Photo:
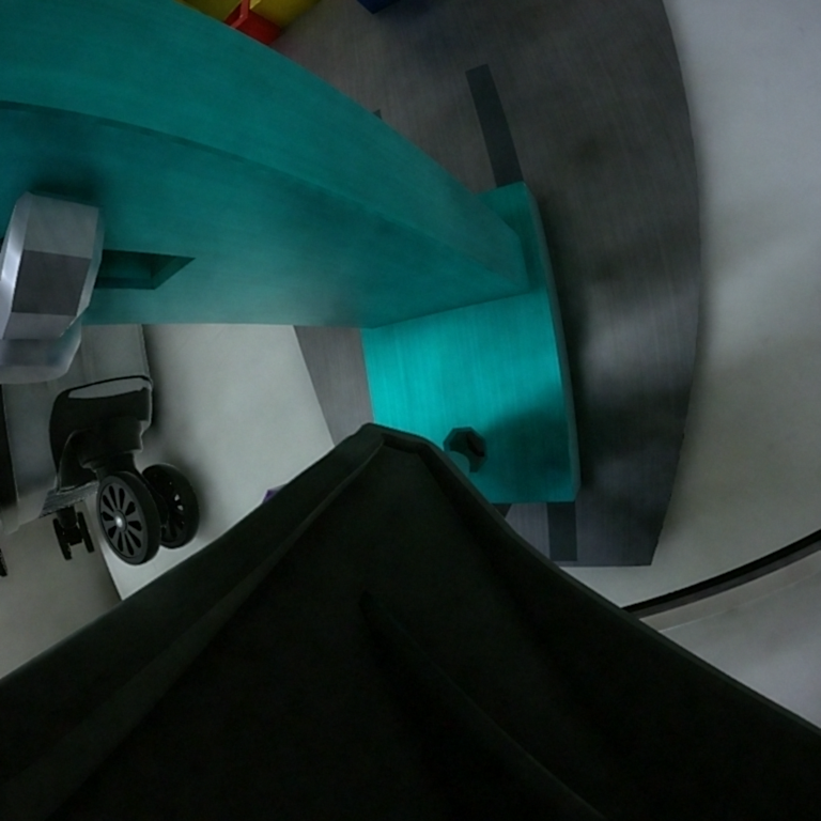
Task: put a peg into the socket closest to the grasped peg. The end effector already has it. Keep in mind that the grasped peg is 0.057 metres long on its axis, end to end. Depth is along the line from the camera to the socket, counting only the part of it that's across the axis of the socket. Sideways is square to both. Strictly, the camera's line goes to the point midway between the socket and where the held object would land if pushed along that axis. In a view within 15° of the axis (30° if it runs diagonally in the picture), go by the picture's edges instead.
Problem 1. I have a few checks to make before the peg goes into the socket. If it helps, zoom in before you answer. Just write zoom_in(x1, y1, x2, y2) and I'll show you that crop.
zoom_in(380, 390, 500, 510)
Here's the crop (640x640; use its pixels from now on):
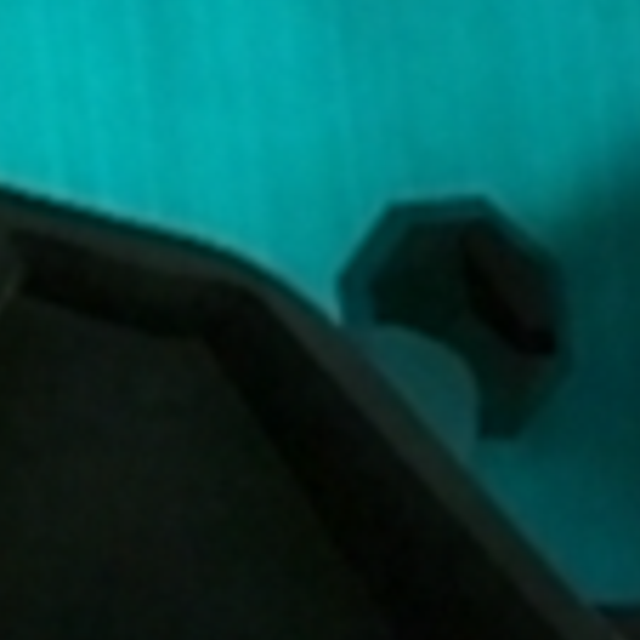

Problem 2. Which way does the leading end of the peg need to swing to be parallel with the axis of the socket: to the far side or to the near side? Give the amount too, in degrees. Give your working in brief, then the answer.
If it were straight, the peg would be seen about 28° from end-on
It's seen about 27° from end-on
Its rear end leans 28 - 27 = 1° to the near side, so its leading end points to the far side
Answer: 1° to the near side
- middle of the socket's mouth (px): (451, 321)
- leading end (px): (428, 394)
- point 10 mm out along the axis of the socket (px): (360, 372)
